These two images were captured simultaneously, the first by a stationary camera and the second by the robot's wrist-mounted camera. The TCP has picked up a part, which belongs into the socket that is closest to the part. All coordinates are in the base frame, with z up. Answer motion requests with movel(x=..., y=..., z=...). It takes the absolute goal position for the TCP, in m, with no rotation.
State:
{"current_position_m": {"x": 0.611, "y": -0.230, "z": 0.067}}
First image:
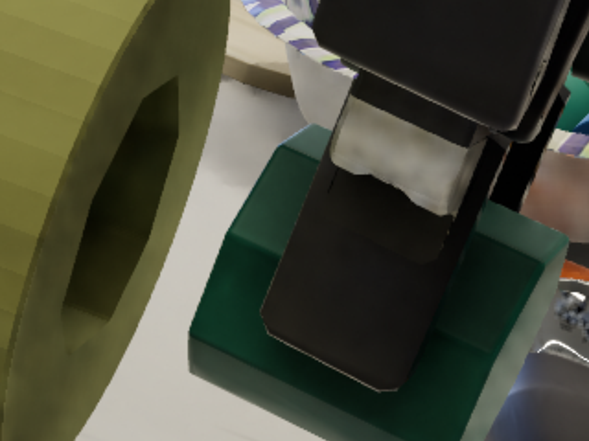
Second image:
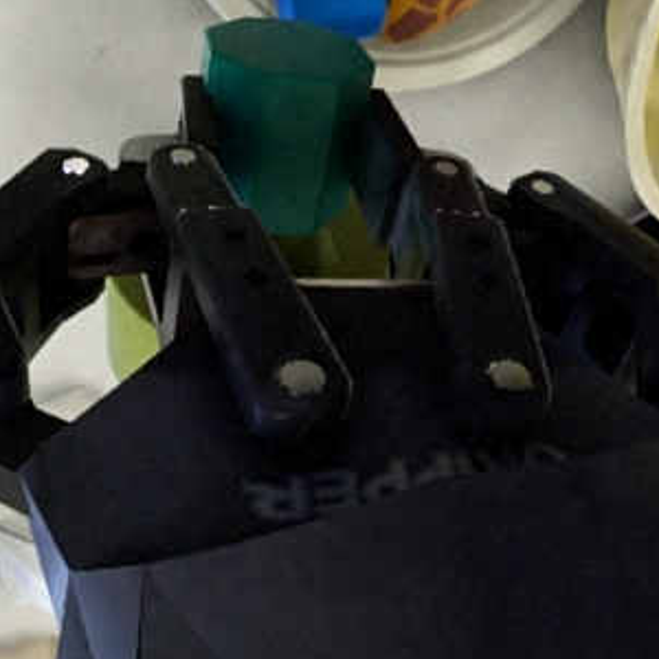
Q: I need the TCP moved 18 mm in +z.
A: movel(x=0.611, y=-0.230, z=0.085)
